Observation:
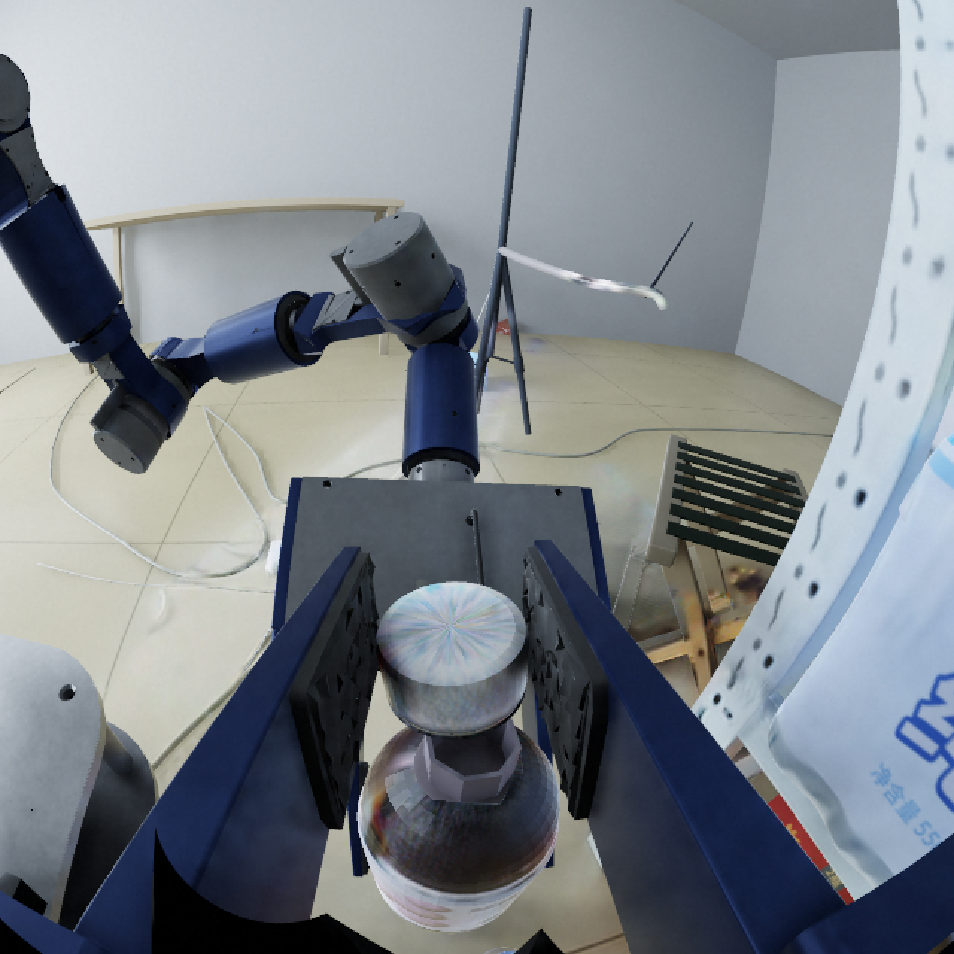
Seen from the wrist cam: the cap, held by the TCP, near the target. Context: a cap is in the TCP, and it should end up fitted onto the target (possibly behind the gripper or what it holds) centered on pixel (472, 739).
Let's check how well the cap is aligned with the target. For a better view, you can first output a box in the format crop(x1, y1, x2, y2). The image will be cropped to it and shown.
crop(300, 570, 590, 860)
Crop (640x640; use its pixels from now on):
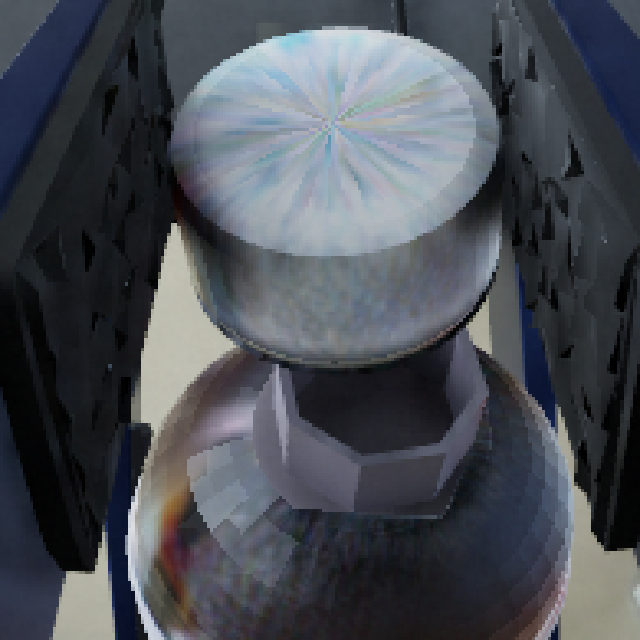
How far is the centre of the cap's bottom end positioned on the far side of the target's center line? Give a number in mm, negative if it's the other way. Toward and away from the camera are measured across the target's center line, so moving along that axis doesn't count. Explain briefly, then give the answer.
Lower end at (343, 248), target at (381, 373)
Gap along the axis ≈ 27.1 mm
Pushed straight on, it lands at (328, 376)
Its miss has a component of 10.1 px nearer to the camera
Scale that way ≈ 6.75 px/mm
Offset = 10.1 / 6.75 = 1.5 mm
=> -1.5
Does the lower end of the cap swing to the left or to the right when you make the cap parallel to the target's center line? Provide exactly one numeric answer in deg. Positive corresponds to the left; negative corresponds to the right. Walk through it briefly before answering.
Lower end at (343, 248)
10 mm back along its center line: (336, 184)
If it were straight, that would be at (350, 187)
The difference has a component of 13.4 px to the left
At about 10.33 px/mm, that's 13.4 / 10.33 = 1.3 mm
Its back end leans asin(1.3 / 10) = 7° that way, so its lower end points to the right
=> 7
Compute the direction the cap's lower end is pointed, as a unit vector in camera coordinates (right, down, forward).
[0.03, 0.89, 0.45]
